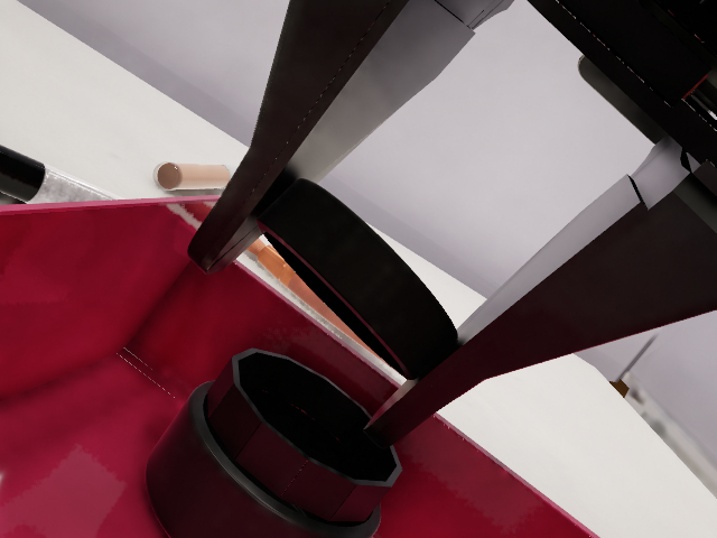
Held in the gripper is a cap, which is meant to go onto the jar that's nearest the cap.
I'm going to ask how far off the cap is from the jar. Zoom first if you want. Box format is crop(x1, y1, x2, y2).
crop(80, 140, 470, 530)
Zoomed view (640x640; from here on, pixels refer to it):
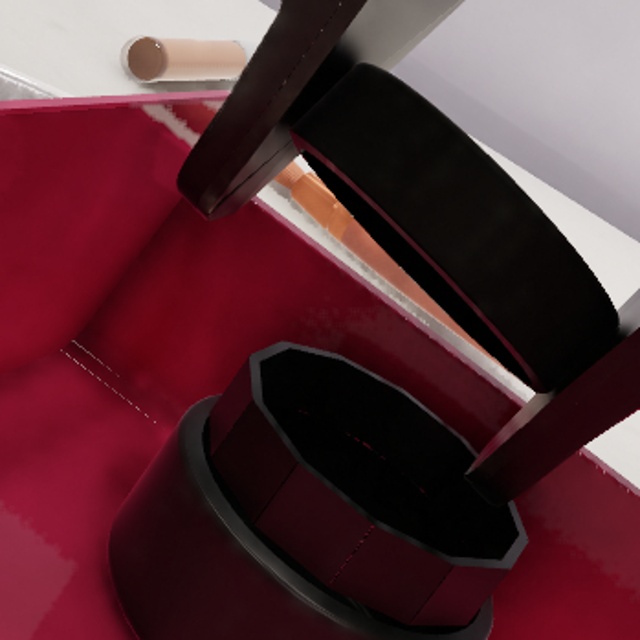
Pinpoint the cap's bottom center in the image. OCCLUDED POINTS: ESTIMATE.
[415, 268]
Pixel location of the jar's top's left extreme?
[255, 349]
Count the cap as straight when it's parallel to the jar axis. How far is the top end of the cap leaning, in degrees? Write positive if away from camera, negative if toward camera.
+19°
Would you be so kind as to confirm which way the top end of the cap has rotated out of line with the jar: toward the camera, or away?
Away
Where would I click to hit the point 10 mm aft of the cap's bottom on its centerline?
[471, 213]
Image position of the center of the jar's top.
[390, 449]
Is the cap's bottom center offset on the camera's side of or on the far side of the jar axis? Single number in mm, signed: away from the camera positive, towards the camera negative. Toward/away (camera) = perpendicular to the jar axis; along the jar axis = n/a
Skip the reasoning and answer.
8
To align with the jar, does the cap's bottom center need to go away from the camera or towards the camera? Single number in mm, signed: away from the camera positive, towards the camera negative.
-8
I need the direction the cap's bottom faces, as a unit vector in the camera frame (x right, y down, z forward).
[-0.71, 0.69, -0.12]
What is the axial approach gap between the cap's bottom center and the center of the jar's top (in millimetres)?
18
